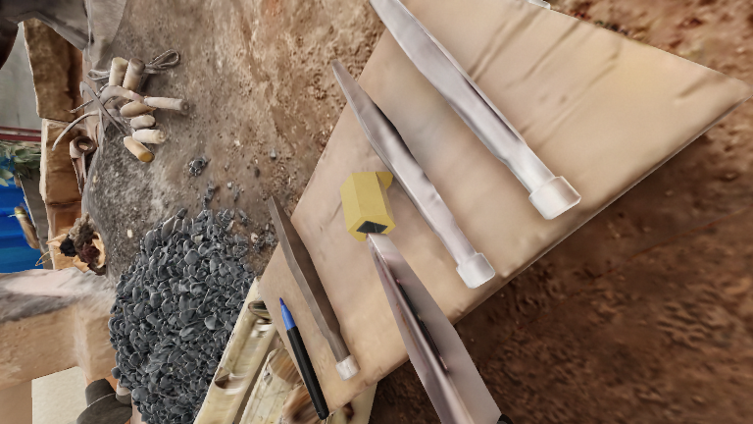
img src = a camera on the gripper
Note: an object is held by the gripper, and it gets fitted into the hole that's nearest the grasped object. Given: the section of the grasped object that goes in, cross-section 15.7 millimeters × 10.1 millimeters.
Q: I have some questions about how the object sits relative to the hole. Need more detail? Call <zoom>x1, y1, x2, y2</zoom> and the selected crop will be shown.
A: <zoom>310, 190, 460, 340</zoom>
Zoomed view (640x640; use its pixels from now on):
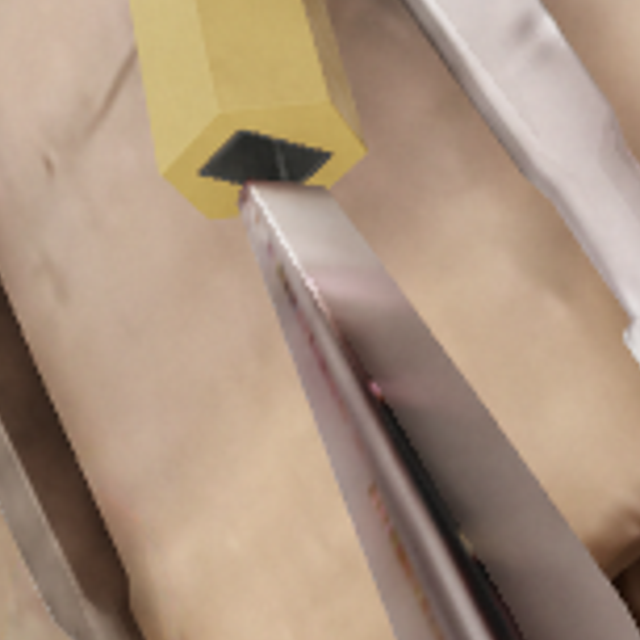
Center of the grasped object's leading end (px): (279, 191)

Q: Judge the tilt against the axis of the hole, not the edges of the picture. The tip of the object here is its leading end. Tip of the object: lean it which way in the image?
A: Right

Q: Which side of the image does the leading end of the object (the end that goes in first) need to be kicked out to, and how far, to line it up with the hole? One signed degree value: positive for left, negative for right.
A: -10°
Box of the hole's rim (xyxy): [204, 132, 326, 192]
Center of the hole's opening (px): (265, 163)

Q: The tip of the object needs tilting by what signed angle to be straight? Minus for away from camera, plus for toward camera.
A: +15°
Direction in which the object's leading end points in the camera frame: [-0.32, -0.55, 0.77]
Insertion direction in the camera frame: [-0.20, -0.77, 0.60]
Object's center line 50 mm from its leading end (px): (402, 426)
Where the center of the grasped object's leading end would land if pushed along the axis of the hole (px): (273, 167)
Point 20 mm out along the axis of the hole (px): (290, 270)

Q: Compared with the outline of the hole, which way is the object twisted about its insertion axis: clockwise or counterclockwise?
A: It's twisted counterclockwise.
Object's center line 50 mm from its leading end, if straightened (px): (351, 492)
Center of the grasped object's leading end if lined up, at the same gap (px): (271, 188)
